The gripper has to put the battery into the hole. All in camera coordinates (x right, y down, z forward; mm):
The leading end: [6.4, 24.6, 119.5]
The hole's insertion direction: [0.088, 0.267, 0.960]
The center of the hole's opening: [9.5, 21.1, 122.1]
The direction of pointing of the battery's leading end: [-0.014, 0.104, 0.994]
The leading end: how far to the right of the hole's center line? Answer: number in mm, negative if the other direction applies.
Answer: -3

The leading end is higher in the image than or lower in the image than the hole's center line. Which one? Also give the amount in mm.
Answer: 4 mm lower

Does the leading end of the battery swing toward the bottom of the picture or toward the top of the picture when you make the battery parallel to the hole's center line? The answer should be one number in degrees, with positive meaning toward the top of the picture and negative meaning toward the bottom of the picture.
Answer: -10

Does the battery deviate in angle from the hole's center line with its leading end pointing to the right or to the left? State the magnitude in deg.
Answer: 6° left
